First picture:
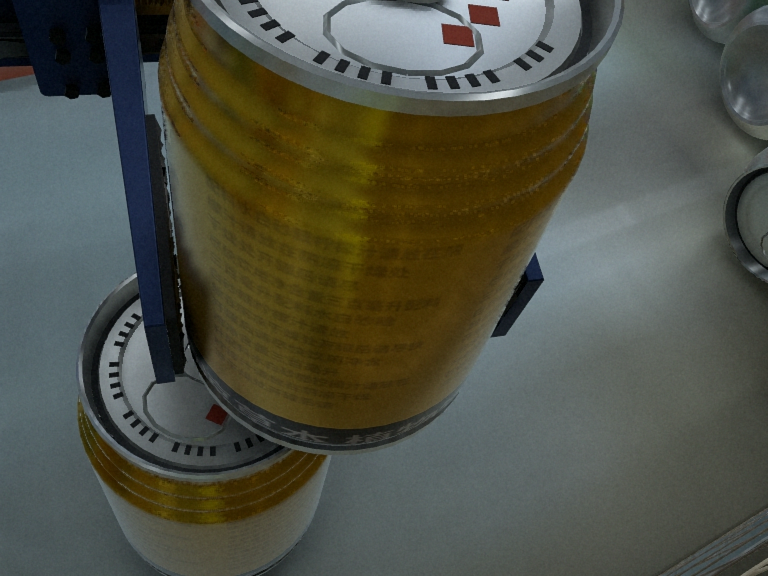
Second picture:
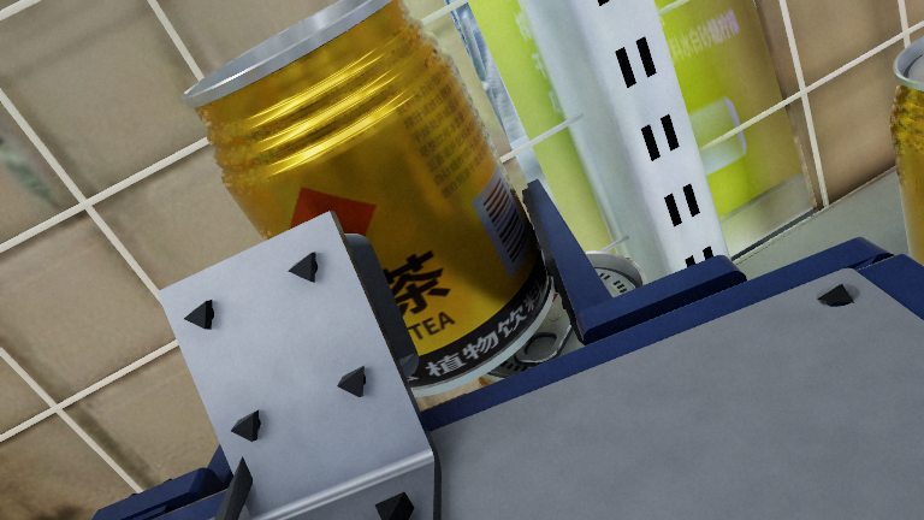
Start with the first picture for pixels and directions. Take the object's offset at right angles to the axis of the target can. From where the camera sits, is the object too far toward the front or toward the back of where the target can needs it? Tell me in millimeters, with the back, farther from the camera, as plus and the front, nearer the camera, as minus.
+5 mm
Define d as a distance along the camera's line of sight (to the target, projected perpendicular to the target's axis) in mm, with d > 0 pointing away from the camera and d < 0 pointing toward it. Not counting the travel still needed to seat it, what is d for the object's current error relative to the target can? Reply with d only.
5
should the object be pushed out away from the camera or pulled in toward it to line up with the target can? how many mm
pulled in toward the camera, 5 mm
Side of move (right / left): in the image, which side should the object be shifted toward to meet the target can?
Left
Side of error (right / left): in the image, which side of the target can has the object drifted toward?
Right
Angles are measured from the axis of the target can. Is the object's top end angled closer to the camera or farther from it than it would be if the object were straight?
It's angled farther from the camera.
